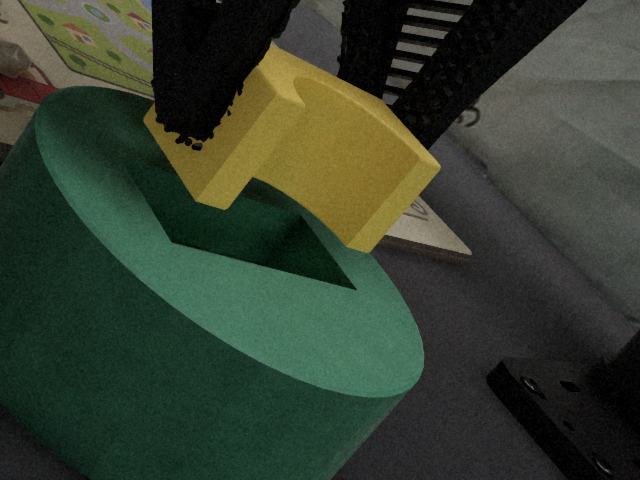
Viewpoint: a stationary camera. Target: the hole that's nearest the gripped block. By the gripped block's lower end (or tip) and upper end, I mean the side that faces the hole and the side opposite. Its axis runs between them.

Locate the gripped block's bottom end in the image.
[260, 192]
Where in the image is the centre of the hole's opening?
[244, 227]
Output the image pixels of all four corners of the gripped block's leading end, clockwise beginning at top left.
[141, 121], [312, 183], [367, 255], [193, 202]
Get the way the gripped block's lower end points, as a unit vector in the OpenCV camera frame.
[-0.60, 0.73, 0.32]
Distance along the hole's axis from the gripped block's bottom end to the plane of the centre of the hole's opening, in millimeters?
8.9 mm
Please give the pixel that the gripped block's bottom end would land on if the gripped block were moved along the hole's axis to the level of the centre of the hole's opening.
[239, 221]
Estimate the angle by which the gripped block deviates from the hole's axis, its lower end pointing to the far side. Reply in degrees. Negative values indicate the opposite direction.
0
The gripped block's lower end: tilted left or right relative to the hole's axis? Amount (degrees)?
left, 1°
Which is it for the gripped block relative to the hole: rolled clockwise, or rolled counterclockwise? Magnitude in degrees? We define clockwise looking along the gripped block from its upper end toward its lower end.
counterclockwise, 1°
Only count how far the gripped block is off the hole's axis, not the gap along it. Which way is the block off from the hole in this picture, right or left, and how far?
Left, 1.9 mm
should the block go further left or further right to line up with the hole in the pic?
further right
